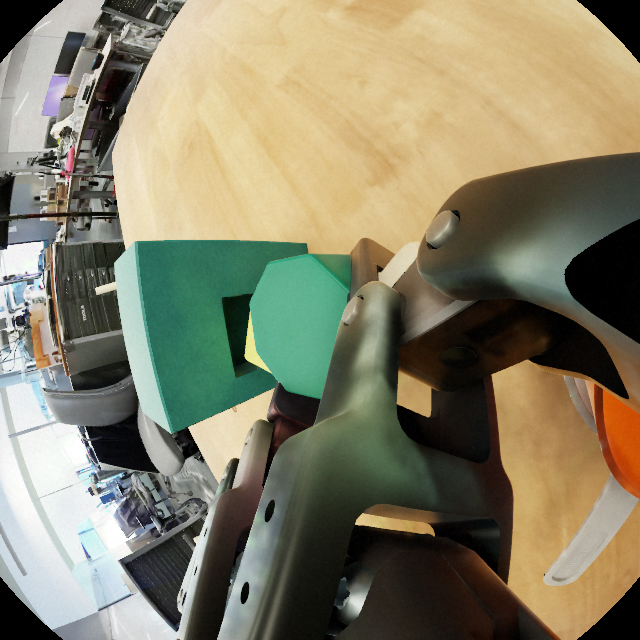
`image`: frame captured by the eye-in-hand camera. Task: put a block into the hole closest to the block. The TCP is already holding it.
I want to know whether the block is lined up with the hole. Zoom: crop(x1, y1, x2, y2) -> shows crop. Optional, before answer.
crop(30, 190, 370, 530)
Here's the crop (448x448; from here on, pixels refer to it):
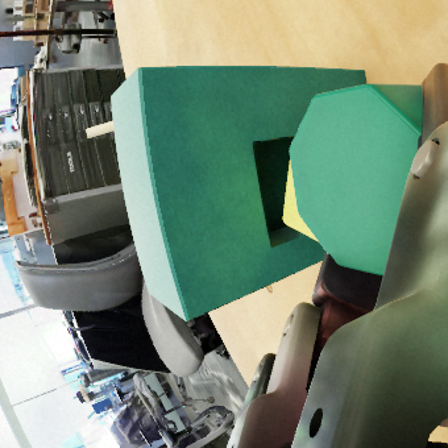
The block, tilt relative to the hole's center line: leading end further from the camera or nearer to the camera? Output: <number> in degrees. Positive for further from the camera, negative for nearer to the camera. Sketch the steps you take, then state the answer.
Leading end at (347, 168)
20 mm back along its center line: (409, 168)
If it were straight, that would be at (410, 164)
The difference has a component of 1.3 px nearer to the camera
At about 2.34 px/mm, that's 1.3 / 2.34 = 0.6 mm
Its rear end leans asin(0.6 / 20) = 2° that way, so its leading end points further from the camera
Answer: 2
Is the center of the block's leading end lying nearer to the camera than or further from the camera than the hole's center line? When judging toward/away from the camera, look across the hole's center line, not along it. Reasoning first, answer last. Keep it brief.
Leading end at (347, 168), hole at (301, 185)
Gap along the axis ≈ 43.1 mm
Pushed straight in, it lands at (257, 174)
Its miss has a component of 43.9 px nearer to the camera
Scale that way ≈ 2.16 px/mm
Offset = 43.9 / 2.16 = 20.3 mm
Answer: nearer
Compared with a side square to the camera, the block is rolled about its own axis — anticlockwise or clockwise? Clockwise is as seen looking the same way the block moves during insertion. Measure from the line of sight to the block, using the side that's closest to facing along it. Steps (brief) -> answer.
Across its leading end, its midline runs from (343, 134) to (351, 202)
Square to the camera, that would run from (347, 133) to (347, 203)
So it's rolled about 9° anticlockwise
Answer: anticlockwise
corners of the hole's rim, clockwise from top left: (252, 141), (329, 130), (343, 220), (271, 248)
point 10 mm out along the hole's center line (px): (319, 184)
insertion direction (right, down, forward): [-0.79, 0.04, 0.61]
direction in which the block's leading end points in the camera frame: [-0.78, 0.00, 0.63]
